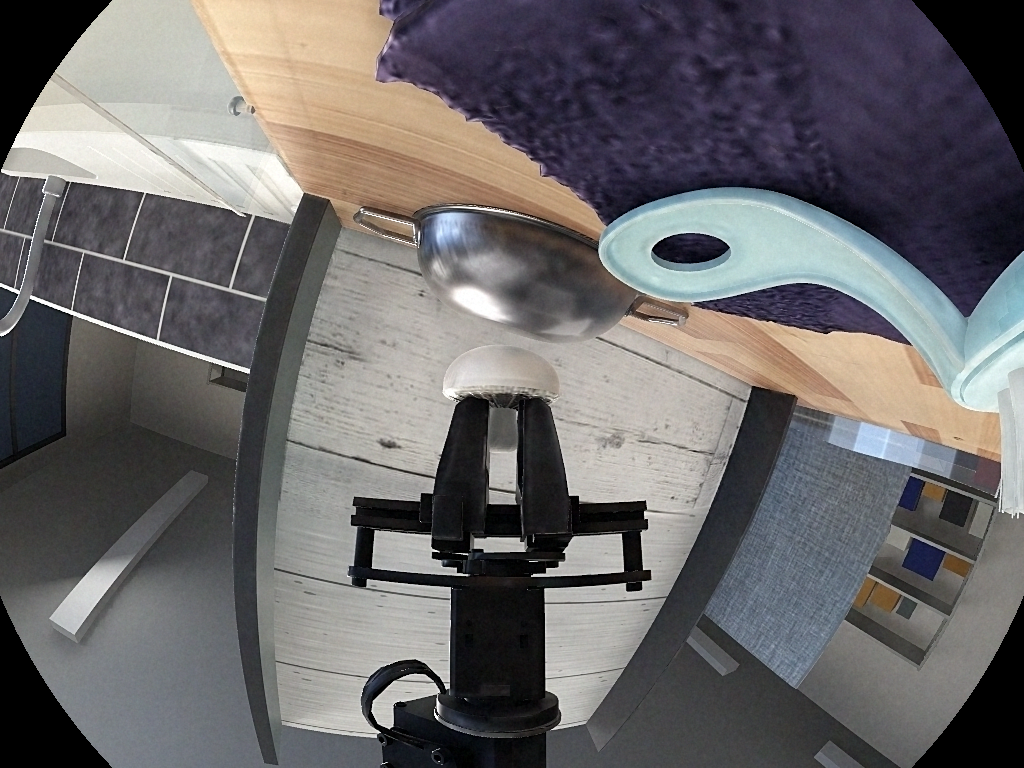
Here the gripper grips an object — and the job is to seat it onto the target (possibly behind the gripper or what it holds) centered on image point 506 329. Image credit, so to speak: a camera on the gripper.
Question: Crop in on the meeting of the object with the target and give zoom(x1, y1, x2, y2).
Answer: zoom(410, 260, 660, 510)
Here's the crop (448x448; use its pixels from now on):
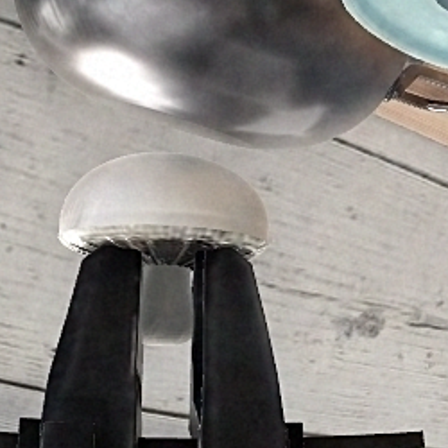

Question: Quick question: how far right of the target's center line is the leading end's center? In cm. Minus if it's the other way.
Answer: 0.19

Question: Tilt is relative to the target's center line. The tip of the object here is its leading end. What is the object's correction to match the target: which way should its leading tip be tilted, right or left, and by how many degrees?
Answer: Right, 13 degrees

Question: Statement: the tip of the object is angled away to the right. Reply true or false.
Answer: false

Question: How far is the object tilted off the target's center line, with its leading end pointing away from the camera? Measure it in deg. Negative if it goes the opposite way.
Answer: 16

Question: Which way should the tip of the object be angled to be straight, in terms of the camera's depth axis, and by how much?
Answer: Toward the camera, 16°

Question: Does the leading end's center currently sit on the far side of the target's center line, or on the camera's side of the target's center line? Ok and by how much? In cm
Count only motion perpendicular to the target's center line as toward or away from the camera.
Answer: Can't tell exactly from this view: somewhere between 2.20 cm to the camera's side and 0.40 cm to the far side. I'd look again from closer, or from another side.
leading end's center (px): (169, 162)
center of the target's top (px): (172, 124)
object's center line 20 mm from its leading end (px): (163, 252)
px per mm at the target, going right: 4.5
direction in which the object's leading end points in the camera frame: [0.05, -0.98, 0.19]
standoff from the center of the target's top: 0.82 cm
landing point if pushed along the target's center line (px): (180, 126)
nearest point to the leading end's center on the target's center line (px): (161, 160)
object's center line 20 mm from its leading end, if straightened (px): (142, 248)
